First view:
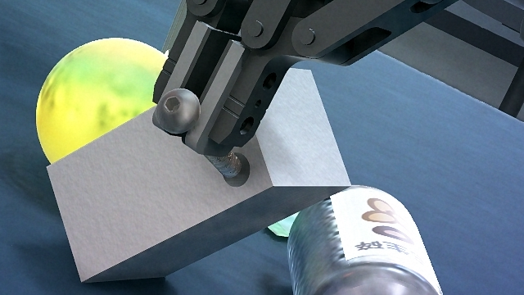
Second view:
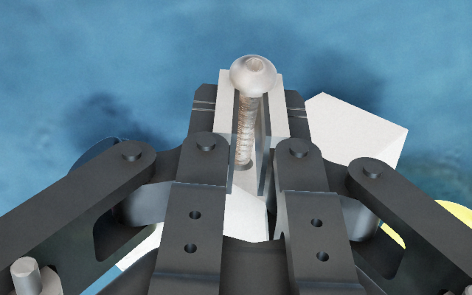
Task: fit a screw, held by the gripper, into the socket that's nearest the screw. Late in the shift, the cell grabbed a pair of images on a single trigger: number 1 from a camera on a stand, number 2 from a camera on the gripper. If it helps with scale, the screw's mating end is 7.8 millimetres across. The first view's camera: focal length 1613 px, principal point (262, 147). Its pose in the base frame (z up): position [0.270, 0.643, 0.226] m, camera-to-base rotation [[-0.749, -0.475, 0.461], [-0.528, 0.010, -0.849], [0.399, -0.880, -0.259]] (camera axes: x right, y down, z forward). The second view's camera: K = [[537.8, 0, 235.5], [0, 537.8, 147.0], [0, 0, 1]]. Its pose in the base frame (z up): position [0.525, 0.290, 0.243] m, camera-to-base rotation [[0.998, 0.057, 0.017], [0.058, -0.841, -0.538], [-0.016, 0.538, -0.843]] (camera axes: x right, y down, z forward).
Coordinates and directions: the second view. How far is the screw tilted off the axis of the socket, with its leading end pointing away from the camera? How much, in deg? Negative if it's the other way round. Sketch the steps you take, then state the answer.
If it were straight, the screw would be seen about 57° from end-on
It's seen about 31° from end-on
Its rear end leans 57 - 31 = 26° towards the camera, so its leading end points away from the camera
Answer: 26
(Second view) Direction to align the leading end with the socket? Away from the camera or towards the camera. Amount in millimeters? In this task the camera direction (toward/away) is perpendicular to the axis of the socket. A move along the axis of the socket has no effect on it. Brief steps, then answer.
The second view: leading end at (240, 158), socket at (237, 161)
The first view: leading end at (231, 168), socket at (235, 169)
Let g be the gap along the axis, d the offset away from the second view's camera, and s the offset to the right in the second view
s ≈ 0.7 mm
In the second view it looks 1.5 mm out along the axis: 0.83 g + 0.56 d = 1.5
In the first view it looks -0.6 mm across the axis (down is positive): 0.85 d - 0.53 s = -0.6
Solving: g = 2.0 mm, d = -0.3 mm
Answer: away, 0.3 mm
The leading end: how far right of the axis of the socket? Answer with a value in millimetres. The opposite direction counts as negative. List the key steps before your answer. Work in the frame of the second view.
Leading end at (240, 158), socket at (237, 161)
Gap along the axis ≈ 2.0 mm
Pushed straight in, it lands at (239, 162)
Its miss has a component of 1.8 px right
Scale that way ≈ 2.59 px/mm
Offset = 1.8 / 2.59 = 0.7 mm
Answer: 0.7
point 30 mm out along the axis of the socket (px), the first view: (182, 169)
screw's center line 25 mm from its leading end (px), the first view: (205, 140)
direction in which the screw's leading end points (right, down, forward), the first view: [0.33, 0.38, 0.87]
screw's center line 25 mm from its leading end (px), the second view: (245, 121)
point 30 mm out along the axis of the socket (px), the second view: (248, 92)
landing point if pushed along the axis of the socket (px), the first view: (235, 168)
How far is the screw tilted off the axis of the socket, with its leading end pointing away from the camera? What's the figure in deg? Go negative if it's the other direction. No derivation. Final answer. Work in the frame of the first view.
14
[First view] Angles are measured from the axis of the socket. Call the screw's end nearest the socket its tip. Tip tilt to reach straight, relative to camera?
14° toward the camera.
